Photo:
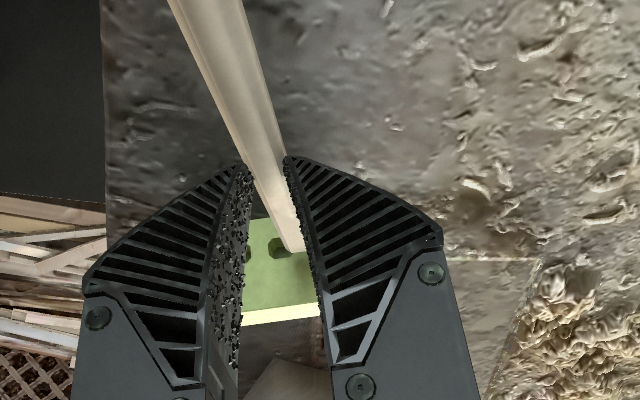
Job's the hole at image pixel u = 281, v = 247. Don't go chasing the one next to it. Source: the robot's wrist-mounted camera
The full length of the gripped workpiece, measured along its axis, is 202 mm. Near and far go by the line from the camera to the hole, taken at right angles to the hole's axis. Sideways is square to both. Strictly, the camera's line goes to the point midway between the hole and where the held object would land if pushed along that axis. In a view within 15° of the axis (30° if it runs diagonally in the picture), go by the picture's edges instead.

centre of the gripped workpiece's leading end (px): (297, 242)
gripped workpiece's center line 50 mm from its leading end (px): (285, 210)
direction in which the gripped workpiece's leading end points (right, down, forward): [0.05, 0.28, 0.96]
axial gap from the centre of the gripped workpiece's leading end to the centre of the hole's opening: 13 mm
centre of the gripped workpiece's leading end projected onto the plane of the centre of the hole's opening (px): (301, 250)
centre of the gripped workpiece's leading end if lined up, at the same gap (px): (276, 239)
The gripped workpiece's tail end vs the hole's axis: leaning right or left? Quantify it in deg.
0.0°
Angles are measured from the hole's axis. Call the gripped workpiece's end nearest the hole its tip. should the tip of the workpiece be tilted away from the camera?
no
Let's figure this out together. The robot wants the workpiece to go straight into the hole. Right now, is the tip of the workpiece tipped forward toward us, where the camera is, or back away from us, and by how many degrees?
Back away from us, 4.6 degrees.
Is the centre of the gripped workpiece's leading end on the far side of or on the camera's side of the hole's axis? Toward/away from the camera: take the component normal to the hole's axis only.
camera's side
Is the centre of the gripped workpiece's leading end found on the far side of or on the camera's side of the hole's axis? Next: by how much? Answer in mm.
camera's side, 5 mm
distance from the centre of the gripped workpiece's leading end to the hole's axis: 9 mm
